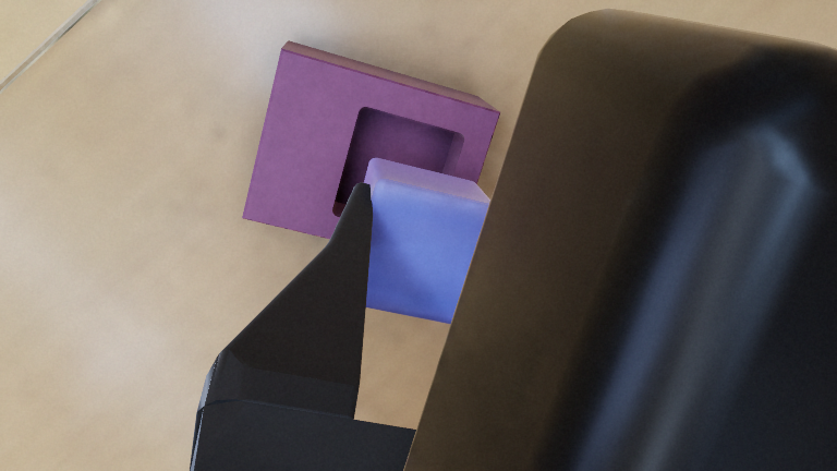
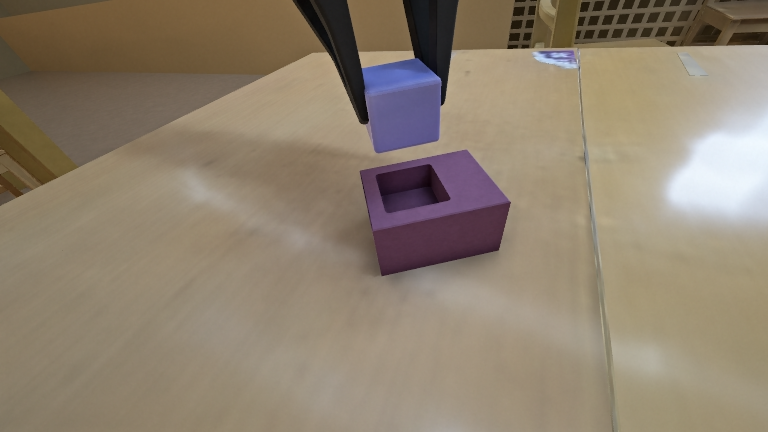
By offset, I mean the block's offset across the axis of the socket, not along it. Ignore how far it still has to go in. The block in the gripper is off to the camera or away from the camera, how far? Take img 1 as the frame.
Away from the camera, 5.9 mm.
